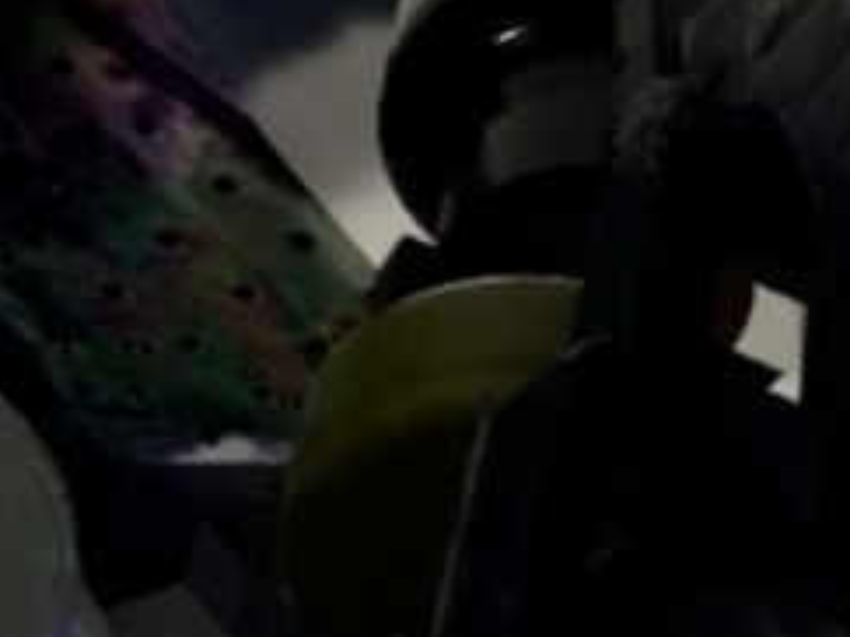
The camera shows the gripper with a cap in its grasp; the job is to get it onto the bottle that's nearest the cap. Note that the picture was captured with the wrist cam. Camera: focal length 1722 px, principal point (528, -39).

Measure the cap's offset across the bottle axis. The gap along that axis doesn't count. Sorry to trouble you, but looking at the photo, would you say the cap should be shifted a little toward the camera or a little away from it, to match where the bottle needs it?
away
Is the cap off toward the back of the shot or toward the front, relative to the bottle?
Toward the front
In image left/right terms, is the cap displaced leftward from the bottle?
Yes
